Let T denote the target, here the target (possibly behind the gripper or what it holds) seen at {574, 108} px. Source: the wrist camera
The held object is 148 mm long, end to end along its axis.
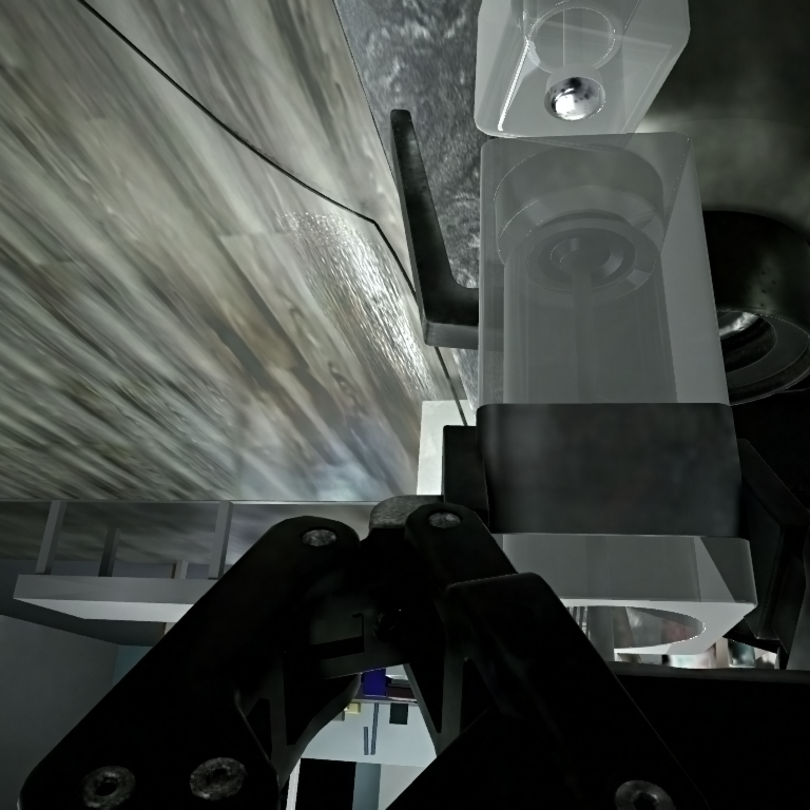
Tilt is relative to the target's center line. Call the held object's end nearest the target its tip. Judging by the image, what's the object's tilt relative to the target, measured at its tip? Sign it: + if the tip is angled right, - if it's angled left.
-2°
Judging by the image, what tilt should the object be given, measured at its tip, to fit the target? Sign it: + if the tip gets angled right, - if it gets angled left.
2°
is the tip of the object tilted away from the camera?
yes
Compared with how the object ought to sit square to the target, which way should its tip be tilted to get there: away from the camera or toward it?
Toward it
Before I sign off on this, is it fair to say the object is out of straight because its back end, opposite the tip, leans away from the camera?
No
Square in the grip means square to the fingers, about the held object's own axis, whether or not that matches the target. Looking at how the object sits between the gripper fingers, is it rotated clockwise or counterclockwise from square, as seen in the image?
Counterclockwise
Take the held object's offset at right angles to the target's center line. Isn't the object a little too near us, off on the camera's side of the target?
Yes
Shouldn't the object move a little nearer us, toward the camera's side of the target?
No
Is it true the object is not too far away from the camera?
Yes
